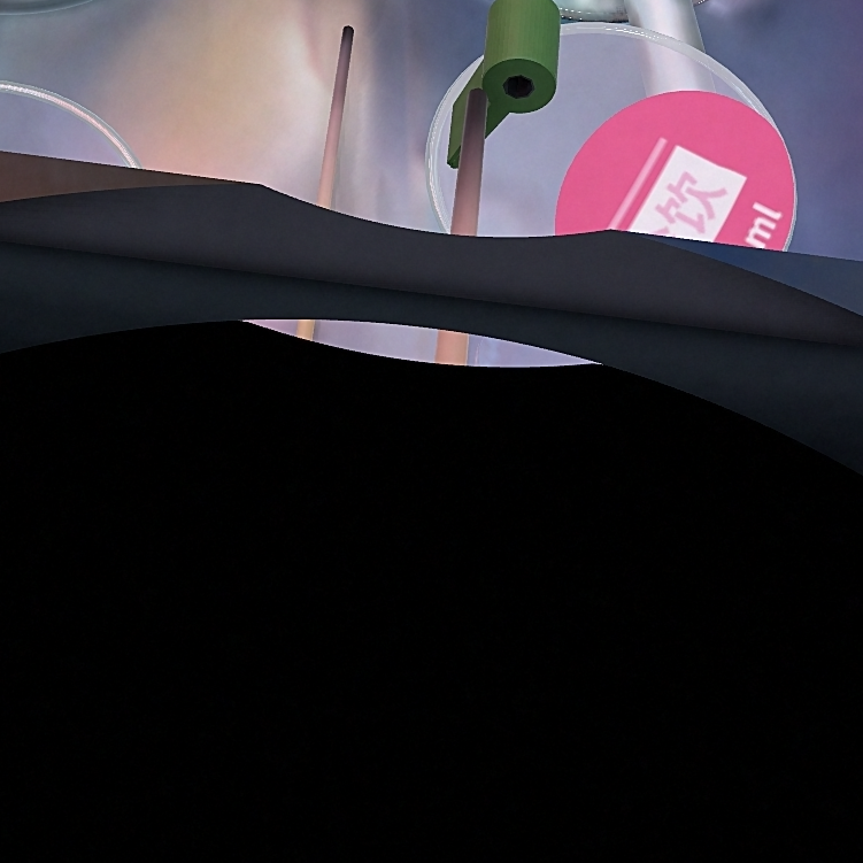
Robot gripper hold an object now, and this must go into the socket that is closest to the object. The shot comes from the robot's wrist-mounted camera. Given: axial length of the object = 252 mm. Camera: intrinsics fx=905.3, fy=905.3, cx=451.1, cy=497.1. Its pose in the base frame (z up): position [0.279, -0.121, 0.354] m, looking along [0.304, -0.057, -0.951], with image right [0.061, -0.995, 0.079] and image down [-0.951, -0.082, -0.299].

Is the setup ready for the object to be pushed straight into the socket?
Not yet. Tilt the object's tail end 18.8° further from the camera, pivoting on its leading end. Shift the object 9.2 mm to the right. Then slide it straight in.
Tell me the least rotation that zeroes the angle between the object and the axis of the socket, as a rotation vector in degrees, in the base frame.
[0, -19, 1]
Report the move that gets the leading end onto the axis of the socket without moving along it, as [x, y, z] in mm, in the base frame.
[-0.2, -9.2, 0.2]
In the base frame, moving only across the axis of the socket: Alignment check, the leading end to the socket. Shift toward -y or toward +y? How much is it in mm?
-y, 9.2 mm
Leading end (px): (477, 97)
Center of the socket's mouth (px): (518, 87)
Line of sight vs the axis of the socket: 47.6°
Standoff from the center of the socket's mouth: 4.3 mm
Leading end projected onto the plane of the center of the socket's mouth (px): (479, 82)
